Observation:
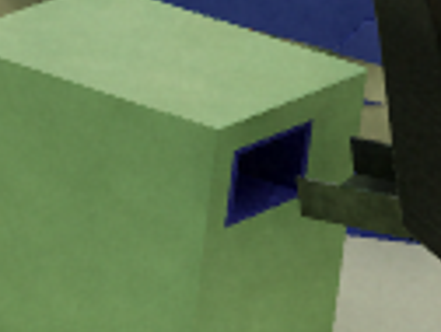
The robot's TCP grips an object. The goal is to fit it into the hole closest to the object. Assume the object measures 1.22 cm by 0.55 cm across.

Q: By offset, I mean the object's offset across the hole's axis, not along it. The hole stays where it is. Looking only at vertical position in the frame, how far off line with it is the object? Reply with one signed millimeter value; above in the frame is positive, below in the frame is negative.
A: +2 mm
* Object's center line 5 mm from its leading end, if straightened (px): (360, 187)

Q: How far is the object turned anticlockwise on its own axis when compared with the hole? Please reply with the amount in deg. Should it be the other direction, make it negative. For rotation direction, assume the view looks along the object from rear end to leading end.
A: 13

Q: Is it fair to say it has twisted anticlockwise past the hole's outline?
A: Yes
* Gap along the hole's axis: 7 mm

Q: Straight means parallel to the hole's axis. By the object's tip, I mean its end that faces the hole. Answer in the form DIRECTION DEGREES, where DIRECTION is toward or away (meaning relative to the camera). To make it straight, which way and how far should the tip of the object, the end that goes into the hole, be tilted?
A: toward 6

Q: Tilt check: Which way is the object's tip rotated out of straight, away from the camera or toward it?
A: The tip is rotated 6° away from the camera.

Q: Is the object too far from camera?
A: Yes

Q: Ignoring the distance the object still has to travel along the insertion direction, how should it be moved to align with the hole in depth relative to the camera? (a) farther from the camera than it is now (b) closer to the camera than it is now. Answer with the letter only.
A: b

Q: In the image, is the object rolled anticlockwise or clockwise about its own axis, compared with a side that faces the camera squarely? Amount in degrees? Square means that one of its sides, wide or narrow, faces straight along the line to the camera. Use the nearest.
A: Anticlockwise, 32°
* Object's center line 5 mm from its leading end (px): (359, 183)
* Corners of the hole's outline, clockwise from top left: (239, 154), (306, 127), (298, 192), (230, 220)
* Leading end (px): (326, 176)
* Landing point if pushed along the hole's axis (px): (281, 161)
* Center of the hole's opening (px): (269, 173)
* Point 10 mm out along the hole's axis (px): (336, 195)
